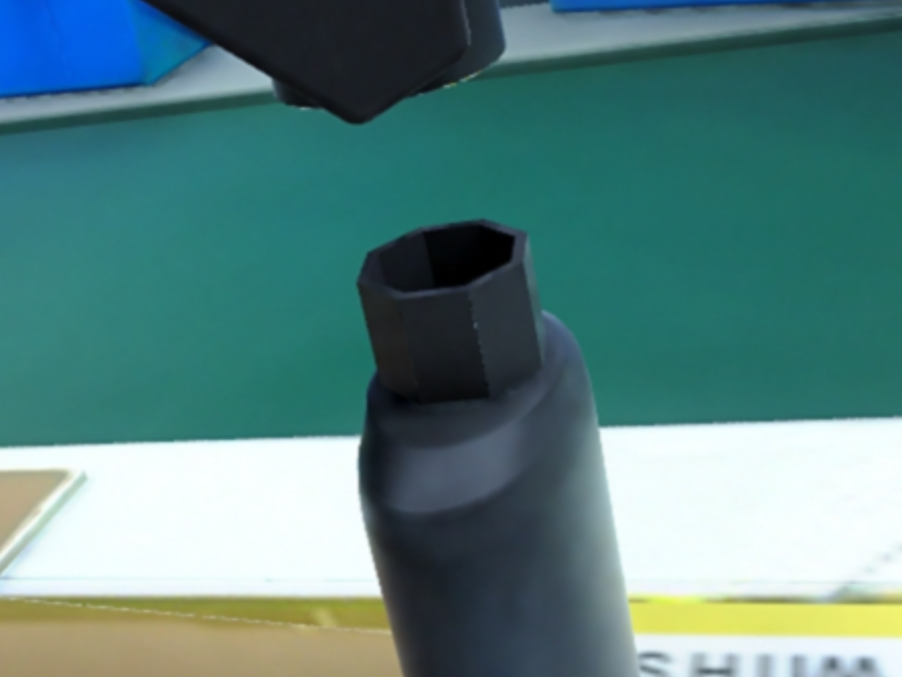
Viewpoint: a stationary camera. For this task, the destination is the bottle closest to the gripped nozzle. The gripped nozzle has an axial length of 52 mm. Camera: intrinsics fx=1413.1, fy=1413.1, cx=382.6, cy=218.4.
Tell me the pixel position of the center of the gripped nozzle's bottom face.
(390, 70)

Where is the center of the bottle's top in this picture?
(442, 257)

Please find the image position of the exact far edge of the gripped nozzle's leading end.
(384, 44)

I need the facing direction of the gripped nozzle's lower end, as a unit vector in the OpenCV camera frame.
[0.21, 0.92, 0.34]

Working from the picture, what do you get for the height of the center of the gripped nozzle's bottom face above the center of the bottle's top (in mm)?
23.5 mm

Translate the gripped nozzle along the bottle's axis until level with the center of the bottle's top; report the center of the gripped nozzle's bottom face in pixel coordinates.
(430, 261)

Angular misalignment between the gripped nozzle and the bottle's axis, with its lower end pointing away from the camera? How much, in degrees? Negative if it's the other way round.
-2

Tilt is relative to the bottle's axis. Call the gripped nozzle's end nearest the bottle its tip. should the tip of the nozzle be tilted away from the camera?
yes

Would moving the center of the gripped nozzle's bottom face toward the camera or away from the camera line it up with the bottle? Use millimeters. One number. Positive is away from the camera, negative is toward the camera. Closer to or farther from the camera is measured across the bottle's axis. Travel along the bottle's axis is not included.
0.5
